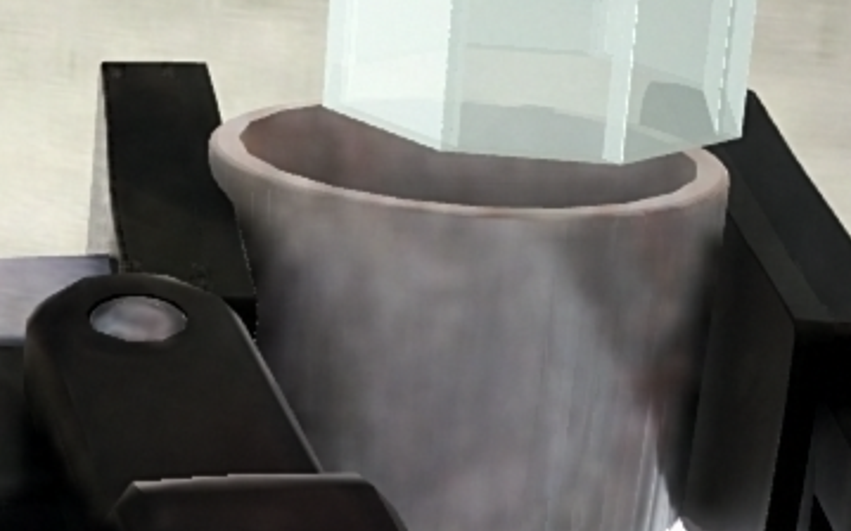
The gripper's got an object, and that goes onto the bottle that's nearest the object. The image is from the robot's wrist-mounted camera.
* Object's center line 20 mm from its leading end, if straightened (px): (441, 437)
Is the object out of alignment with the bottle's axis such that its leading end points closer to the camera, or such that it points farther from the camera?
Farther
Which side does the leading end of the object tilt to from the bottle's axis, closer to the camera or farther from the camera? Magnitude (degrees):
Farther, 4°
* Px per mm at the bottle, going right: 16.3
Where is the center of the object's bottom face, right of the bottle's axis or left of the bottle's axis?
Left
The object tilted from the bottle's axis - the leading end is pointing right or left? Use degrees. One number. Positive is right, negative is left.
0
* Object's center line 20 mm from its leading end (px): (438, 445)
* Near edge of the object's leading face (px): (457, 211)
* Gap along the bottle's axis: 3 mm
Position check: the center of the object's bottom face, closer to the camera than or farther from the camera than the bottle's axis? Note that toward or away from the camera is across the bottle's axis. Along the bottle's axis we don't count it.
Closer
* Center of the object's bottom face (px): (465, 146)
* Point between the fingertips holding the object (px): (404, 205)
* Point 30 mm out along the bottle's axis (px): (487, 527)
